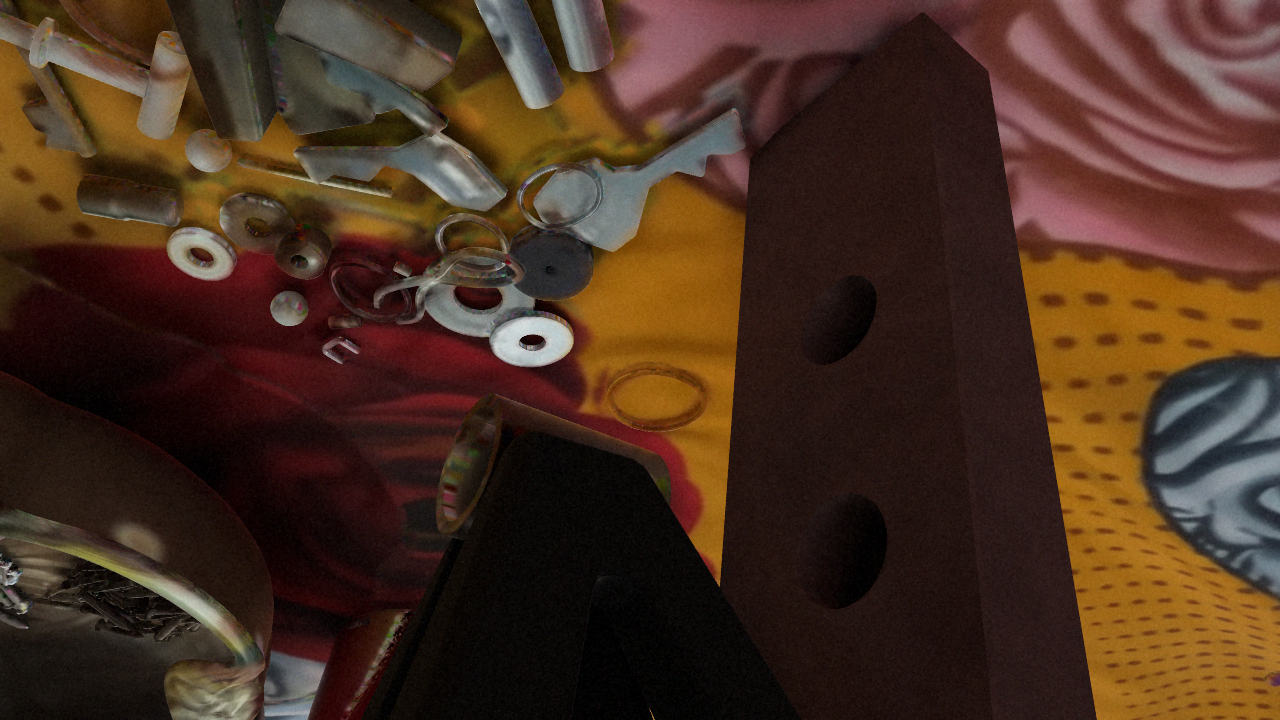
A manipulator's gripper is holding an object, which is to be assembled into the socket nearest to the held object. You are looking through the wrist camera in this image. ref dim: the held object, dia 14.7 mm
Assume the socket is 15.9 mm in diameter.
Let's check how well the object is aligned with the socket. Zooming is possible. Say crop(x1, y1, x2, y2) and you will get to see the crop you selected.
crop(370, 120, 970, 720)
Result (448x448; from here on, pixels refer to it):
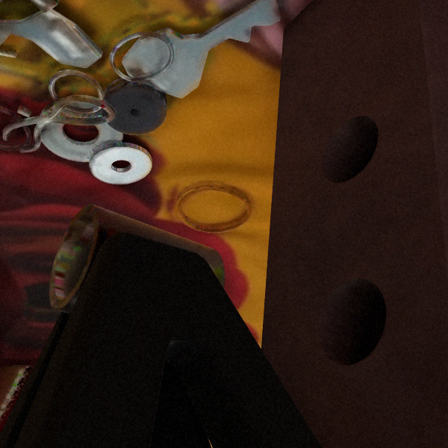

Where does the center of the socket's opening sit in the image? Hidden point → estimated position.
(350, 320)

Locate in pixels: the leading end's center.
(195, 294)

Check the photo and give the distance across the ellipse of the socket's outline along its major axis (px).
89 px

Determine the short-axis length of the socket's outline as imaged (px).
64 px

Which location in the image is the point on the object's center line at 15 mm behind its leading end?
(105, 266)

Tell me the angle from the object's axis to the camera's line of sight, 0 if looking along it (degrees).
60°

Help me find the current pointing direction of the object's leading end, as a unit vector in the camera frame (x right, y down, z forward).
[0.82, 0.35, 0.45]

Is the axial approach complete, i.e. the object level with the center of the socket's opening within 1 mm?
no

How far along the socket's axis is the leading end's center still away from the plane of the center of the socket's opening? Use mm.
34.0 mm

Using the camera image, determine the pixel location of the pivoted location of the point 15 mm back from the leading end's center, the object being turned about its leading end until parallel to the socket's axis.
(108, 260)

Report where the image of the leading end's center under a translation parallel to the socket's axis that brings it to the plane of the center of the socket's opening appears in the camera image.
(353, 357)

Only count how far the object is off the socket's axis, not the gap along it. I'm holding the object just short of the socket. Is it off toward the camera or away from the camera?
It's off toward the camera.

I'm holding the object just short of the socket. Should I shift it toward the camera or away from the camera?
I should shift it away from the camera.

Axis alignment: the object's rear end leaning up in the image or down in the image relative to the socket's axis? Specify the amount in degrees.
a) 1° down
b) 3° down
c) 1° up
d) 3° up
b
